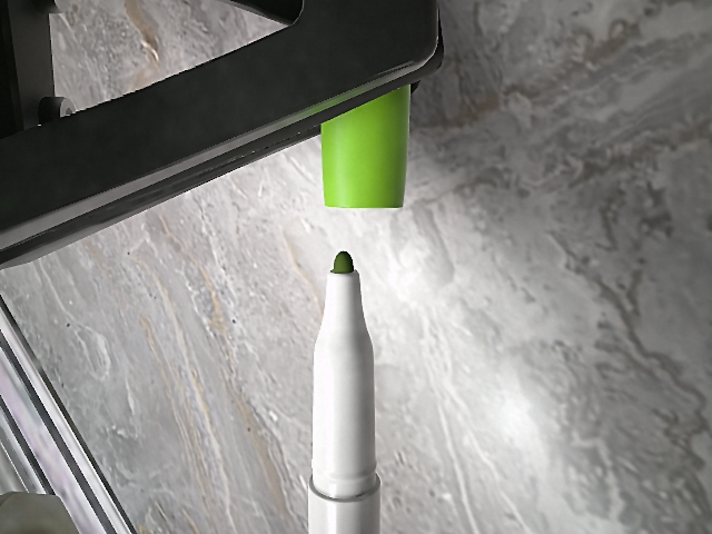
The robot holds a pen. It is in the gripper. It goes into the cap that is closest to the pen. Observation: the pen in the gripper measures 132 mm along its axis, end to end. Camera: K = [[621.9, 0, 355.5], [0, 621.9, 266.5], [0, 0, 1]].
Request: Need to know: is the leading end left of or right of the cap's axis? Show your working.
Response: Leading end at (343, 250), cap at (363, 206)
Gap along the axis ≈ 5.3 mm
Pushed straight in, it lands at (343, 208)
Its miss has a component of 19.8 px left
Scale that way ≈ 7.58 px/mm
Offset = 19.8 / 7.58 = 2.6 mm
Answer: Left
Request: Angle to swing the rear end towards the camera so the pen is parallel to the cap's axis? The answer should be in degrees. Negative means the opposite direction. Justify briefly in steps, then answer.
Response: Leading end at (343, 250)
30 mm back along its center line: (344, 465)
If it were straight, that would be at (341, 474)
The difference has a component of 8.6 px farther from the camera
At about 3.36 px/mm, that's 8.6 / 3.36 = 2.6 mm
Its rear end leans asin(2.6 / 30) = 5° that way, so its leading end points closer to the camera
Answer: 5
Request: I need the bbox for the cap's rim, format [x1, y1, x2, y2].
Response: [329, 205, 398, 207]
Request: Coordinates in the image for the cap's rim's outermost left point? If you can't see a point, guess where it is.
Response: (329, 206)
